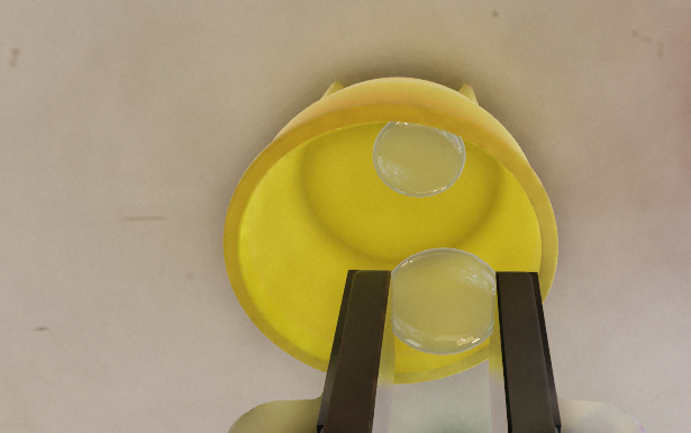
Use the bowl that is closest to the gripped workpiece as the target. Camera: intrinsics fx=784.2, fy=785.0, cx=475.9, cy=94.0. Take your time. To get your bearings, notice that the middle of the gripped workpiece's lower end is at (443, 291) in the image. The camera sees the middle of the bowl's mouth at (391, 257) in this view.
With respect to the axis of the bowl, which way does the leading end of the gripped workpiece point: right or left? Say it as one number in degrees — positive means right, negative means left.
0.8

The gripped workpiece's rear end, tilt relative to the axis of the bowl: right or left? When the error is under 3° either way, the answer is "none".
none

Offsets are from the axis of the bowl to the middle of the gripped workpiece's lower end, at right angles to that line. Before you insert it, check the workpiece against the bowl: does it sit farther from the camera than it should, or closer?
Farther

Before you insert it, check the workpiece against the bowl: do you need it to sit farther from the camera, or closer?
Closer
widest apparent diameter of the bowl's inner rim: 302 px
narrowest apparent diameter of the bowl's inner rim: 250 px
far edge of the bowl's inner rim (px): (387, 373)
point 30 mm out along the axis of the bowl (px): (379, 383)

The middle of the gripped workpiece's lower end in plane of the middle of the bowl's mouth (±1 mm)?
no
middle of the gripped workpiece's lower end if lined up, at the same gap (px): (389, 278)
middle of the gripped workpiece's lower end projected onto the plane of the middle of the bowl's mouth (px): (443, 270)
